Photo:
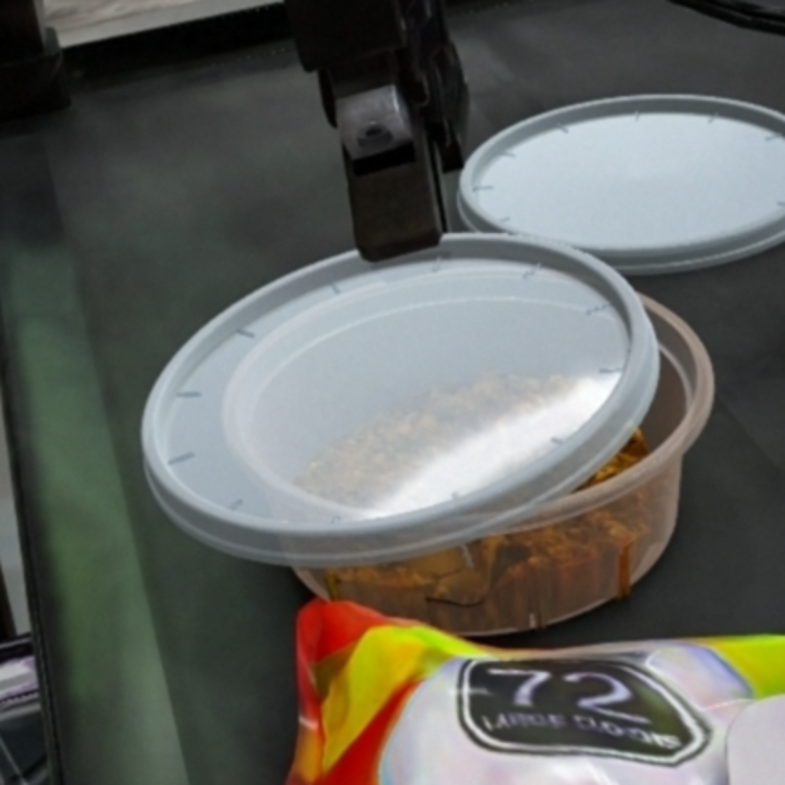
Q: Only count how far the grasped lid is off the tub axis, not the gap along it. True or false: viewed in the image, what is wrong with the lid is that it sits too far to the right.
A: False
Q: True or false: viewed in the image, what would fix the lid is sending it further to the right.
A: True
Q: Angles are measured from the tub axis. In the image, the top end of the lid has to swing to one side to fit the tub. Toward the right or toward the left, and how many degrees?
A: Toward the right, 7°
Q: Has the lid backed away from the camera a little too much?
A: No
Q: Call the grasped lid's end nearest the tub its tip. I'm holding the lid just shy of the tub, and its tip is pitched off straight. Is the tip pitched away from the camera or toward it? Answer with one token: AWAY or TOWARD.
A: AWAY
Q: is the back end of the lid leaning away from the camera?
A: no
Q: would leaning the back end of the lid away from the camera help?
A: yes
